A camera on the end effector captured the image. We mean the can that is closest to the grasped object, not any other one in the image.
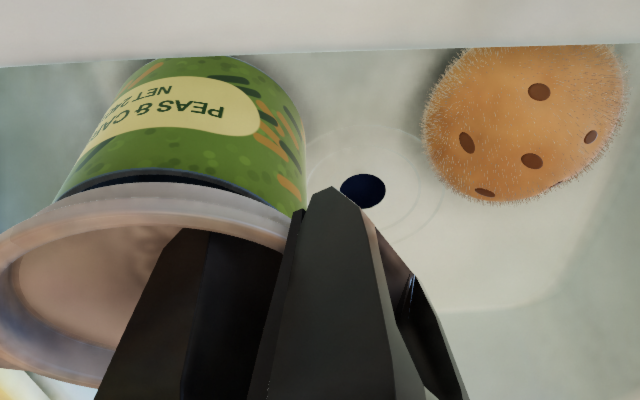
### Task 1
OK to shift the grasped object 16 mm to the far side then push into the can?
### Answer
Not yet. Swing the grasped object's tail end 5.2° left and 3.6° to the near side, pivoting on its leading end. Then make that move, and slide it straight in.
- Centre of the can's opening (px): (179, 270)
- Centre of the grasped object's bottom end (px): (176, 285)
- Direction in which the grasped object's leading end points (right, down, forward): [-0.10, -0.73, 0.68]
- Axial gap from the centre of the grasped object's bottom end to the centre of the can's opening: 16 mm
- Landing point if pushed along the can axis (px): (191, 226)
